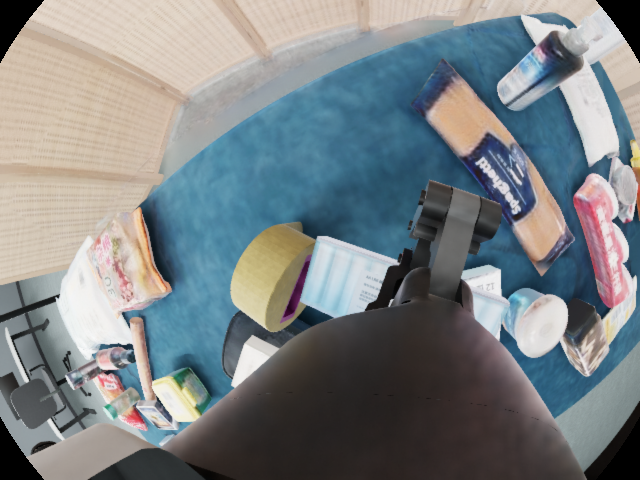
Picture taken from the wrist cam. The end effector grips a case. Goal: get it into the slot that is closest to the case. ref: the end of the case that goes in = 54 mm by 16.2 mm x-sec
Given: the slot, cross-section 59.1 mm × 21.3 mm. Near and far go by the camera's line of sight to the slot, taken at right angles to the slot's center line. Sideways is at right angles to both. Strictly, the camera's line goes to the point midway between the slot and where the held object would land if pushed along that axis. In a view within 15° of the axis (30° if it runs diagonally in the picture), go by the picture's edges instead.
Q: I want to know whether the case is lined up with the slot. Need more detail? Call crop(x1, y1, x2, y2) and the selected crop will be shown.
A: crop(180, 150, 410, 380)
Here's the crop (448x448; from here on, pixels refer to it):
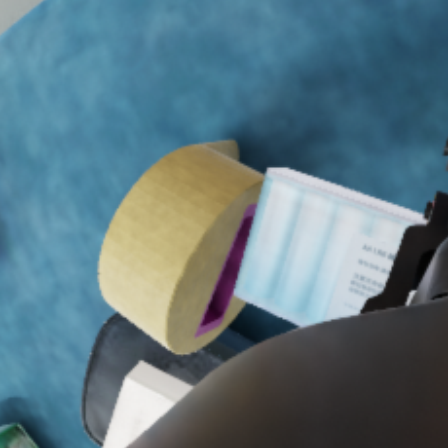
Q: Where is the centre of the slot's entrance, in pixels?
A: [232, 271]
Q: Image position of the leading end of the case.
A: [256, 230]
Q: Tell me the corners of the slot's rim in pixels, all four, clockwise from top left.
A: [244, 217], [265, 213], [222, 316], [199, 327]
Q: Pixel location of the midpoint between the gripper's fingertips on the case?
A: [431, 297]
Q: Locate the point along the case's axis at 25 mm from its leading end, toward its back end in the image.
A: [312, 253]
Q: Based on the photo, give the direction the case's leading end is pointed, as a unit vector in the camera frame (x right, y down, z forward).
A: [-0.85, -0.30, 0.42]
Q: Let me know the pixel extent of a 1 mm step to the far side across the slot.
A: 0.7
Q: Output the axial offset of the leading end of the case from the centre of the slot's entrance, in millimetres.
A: 12.6 mm
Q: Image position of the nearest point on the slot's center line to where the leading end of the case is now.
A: [254, 284]
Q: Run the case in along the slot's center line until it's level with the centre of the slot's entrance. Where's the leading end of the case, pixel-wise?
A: [231, 216]
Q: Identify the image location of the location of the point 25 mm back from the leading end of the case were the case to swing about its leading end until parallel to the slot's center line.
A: [310, 259]
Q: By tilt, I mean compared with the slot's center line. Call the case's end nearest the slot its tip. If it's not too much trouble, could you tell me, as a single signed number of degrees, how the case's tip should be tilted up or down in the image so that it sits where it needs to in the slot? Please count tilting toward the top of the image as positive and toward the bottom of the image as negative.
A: +6°
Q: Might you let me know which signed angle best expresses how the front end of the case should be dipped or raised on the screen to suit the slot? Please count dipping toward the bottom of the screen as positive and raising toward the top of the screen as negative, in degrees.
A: -6°
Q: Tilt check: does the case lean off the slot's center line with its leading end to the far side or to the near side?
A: far side
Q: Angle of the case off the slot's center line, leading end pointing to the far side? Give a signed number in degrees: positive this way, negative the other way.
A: +5
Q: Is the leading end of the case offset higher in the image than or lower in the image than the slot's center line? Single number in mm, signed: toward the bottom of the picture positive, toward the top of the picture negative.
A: -20.6
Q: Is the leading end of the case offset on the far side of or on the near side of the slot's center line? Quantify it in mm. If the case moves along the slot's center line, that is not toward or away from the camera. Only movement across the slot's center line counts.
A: Can't tell exactly from this view: probably between 39.0 mm to the near side and 27.0 mm to the near side. A closer look or another angle would help.
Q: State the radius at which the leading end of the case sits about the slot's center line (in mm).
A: 38.9 mm
